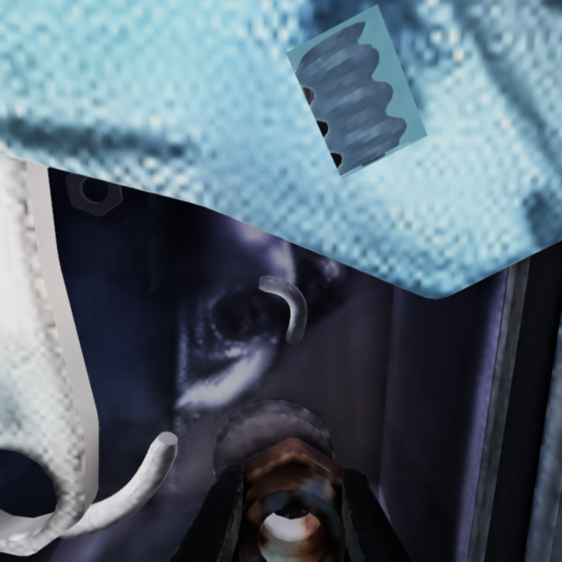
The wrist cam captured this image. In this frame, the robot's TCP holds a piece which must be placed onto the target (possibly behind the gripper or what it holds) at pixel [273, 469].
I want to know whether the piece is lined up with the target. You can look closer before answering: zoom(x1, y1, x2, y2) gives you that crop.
zoom(130, 292, 400, 562)
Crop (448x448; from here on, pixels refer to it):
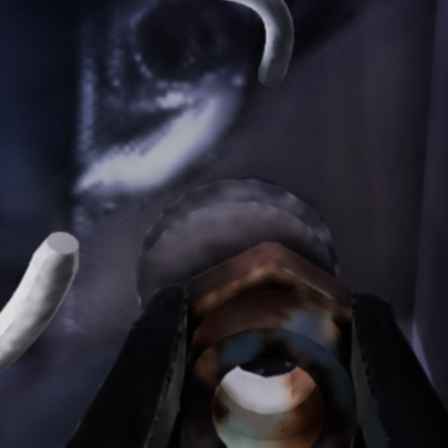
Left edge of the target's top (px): (137, 299)
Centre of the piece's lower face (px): (267, 328)
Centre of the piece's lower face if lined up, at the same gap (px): (238, 307)
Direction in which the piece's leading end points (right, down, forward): [0.03, -0.09, 1.00]
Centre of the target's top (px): (237, 293)
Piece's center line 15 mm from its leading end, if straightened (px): (274, 418)
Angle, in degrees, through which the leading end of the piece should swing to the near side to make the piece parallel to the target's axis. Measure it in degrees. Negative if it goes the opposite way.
7.0
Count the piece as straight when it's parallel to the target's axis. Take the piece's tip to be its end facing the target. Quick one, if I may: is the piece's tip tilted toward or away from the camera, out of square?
Away
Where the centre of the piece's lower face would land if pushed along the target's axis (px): (266, 314)
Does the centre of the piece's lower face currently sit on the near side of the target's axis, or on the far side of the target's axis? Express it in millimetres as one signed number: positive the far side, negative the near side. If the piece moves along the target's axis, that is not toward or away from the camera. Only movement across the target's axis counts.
3.8
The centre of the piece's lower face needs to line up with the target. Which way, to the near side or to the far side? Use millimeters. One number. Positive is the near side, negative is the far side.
3.8
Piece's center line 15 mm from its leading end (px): (268, 405)
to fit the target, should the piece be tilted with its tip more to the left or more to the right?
left
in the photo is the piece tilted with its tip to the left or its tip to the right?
right
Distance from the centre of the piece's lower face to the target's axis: 5.7 mm
